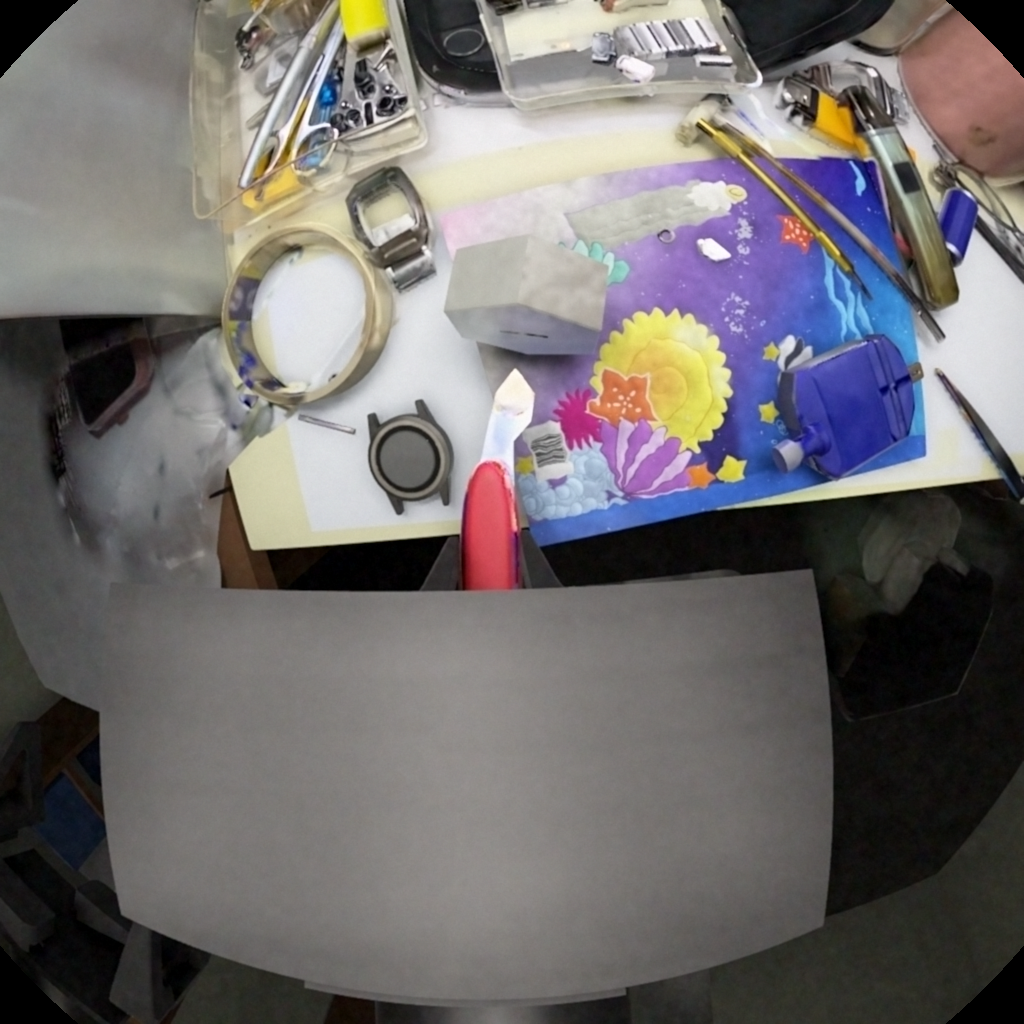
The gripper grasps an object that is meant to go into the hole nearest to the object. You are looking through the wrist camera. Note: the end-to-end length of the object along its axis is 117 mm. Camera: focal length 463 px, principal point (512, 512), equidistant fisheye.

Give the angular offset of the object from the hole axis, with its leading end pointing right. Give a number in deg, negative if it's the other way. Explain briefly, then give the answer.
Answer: Leading end at (515, 368)
50 mm back along its center line: (506, 513)
If it were straight, that would be at (492, 516)
The difference has a component of 13.1 px right
At about 2.93 px/mm, that's 13.1 / 2.93 = 4.5 mm
Its tail end leans asin(4.5 / 50) = 5° that way, so its leading end points left
Final answer: -5

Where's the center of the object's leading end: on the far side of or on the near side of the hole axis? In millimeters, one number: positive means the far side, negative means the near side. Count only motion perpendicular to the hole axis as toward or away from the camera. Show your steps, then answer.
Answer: Leading end at (515, 368), hole at (523, 333)
Gap along the axis ≈ 10.3 mm
Pushed straight in, it lands at (520, 339)
Its miss has a component of 6.2 px to the far side
Scale that way ≈ 0.82 px/mm
Offset = 6.2 / 0.82 = 7.6 mm
Final answer: 7.6

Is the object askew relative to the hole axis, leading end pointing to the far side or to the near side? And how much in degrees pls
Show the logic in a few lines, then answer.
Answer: If it were straight, the object would be seen about 78° from end-on
It's seen about 87° from end-on
Its tail end leans 87 - 78 = 9° to the far side, so its leading end points to the near side
Final answer: near side, 9°

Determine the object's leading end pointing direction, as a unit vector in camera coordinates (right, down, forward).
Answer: [0.07, -0.96, -0.26]

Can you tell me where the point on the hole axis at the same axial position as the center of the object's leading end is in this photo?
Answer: (518, 364)
